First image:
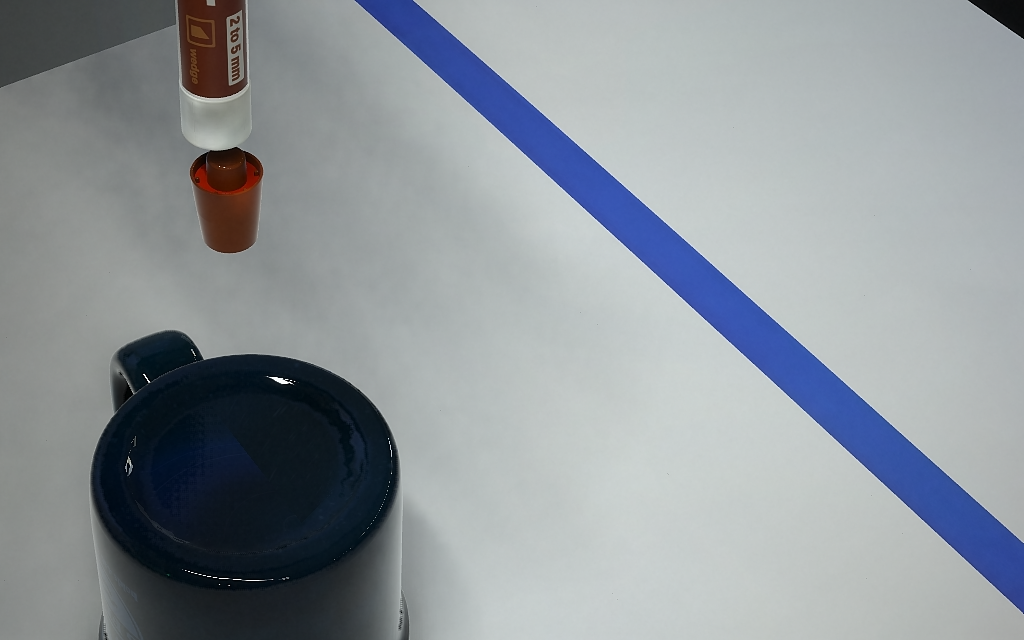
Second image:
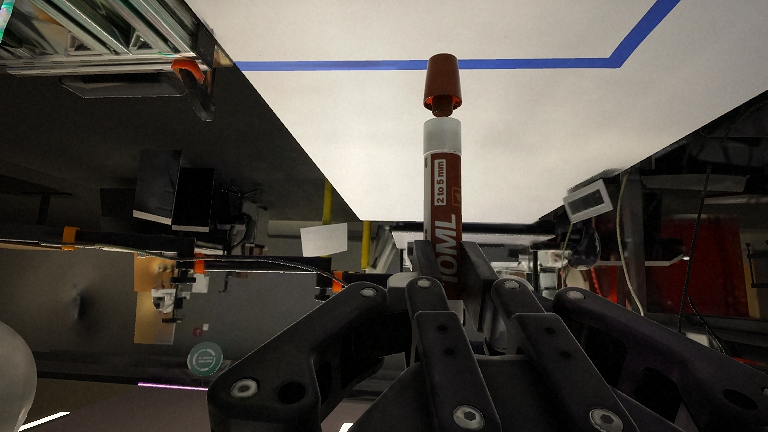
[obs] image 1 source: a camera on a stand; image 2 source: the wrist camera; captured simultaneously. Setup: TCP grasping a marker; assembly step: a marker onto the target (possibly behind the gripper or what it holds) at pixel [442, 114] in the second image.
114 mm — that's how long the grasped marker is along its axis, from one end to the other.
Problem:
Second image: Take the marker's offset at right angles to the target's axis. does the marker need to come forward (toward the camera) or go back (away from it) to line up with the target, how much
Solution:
back, 3.3 mm
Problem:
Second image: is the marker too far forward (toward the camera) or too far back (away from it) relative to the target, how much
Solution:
too far forward, 3.3 mm
